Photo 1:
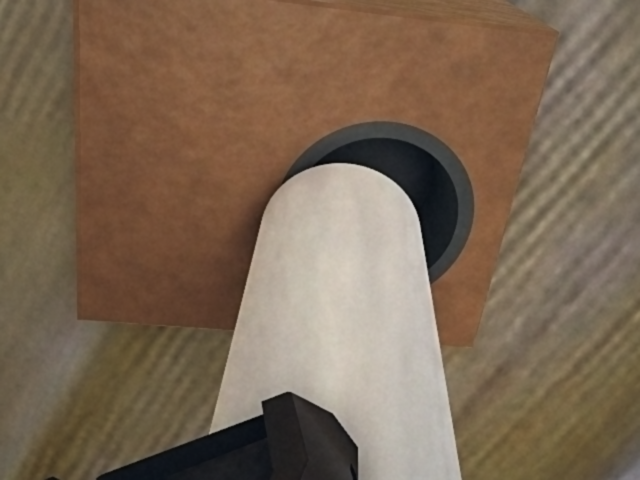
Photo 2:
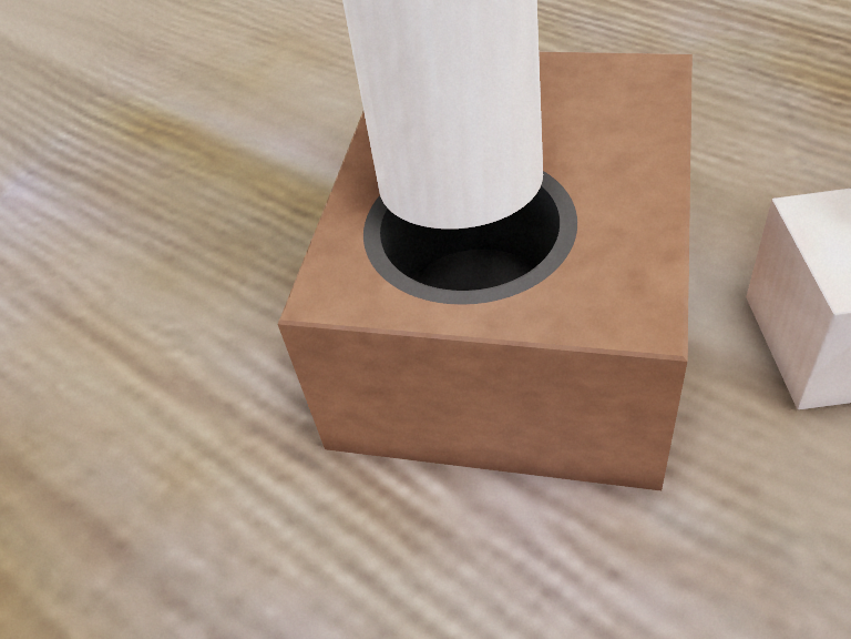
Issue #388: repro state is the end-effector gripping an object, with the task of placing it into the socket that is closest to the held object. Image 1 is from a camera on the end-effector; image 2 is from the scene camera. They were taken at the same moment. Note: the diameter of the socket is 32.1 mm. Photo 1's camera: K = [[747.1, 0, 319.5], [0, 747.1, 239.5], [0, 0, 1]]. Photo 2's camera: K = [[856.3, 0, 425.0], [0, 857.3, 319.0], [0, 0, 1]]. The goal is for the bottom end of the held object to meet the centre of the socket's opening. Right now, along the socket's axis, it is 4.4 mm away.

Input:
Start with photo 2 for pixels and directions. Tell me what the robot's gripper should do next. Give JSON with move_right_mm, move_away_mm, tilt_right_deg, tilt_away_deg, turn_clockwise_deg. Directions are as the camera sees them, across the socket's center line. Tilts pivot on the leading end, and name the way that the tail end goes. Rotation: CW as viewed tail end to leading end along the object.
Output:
{"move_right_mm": 0.7, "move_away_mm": -7.1, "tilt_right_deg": 0, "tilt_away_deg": -7, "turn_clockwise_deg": 0}
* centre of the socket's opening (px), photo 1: [374, 218]
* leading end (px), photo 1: [340, 236]
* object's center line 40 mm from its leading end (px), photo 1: [334, 373]
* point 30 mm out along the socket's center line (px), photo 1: [401, 302]
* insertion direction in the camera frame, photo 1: [-0.07, -0.46, 0.89]
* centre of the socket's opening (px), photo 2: [469, 223]
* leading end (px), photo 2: [460, 179]
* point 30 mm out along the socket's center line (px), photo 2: [454, 80]
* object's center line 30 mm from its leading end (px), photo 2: [443, 19]
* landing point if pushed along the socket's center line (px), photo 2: [462, 197]
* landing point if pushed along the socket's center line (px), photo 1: [338, 226]
